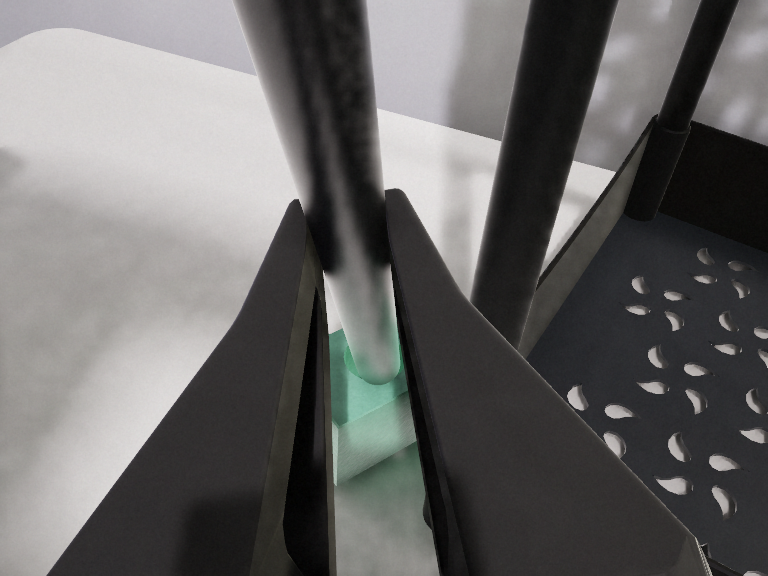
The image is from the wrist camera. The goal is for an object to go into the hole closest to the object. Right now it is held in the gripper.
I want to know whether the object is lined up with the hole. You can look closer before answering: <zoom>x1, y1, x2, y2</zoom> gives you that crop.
<zoom>290, 230, 510, 450</zoom>
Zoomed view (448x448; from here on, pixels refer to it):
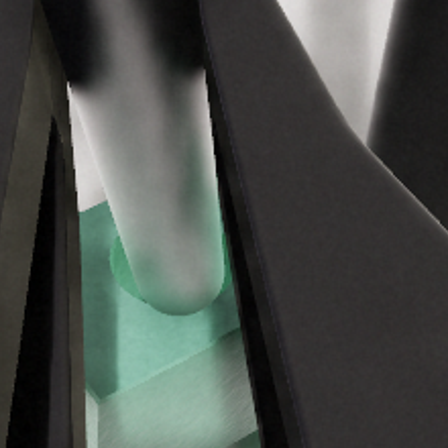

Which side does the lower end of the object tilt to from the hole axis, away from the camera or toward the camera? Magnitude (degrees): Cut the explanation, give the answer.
Away, 27°

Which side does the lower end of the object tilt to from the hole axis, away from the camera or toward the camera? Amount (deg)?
Away, 27°

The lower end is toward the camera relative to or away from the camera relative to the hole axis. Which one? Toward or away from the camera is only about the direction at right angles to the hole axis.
Toward

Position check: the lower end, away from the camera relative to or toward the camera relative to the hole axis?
Toward

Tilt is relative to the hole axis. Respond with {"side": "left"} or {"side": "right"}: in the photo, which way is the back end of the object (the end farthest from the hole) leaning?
{"side": "left"}

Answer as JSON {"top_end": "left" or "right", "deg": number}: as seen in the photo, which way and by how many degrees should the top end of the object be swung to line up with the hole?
{"top_end": "right", "deg": 4}

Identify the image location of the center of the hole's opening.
(173, 259)

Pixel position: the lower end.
(179, 273)

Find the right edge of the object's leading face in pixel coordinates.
(224, 276)

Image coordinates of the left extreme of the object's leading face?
(135, 270)

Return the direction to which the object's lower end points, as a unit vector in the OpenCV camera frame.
[0.04, 0.35, 0.94]

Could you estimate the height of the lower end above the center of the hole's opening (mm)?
3.6 mm

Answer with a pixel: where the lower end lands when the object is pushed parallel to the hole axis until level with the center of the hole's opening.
(178, 289)

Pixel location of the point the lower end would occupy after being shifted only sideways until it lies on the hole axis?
(174, 242)
